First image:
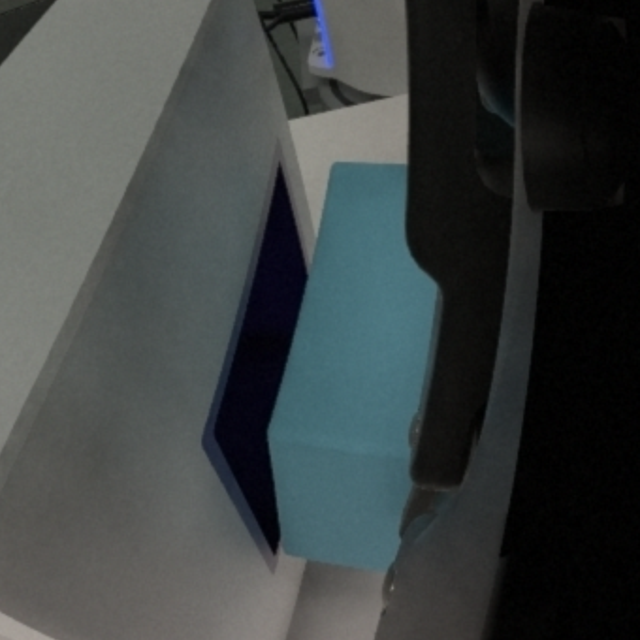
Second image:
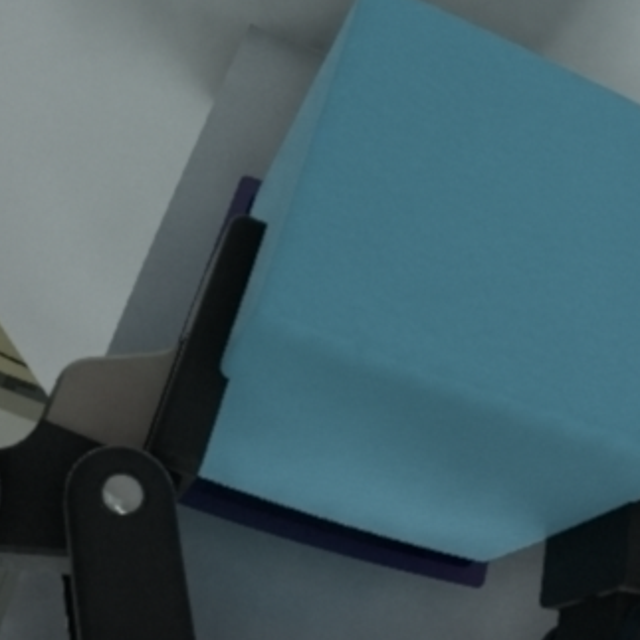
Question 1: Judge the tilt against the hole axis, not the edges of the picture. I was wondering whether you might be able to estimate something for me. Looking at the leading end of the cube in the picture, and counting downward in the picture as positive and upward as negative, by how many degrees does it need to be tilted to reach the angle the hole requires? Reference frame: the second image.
-5°
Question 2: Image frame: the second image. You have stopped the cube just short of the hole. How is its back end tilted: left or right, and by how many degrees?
Right, 4°
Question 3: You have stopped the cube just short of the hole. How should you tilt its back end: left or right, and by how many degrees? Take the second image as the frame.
Left, 4°
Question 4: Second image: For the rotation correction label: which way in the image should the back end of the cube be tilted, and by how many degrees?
Left, 4°
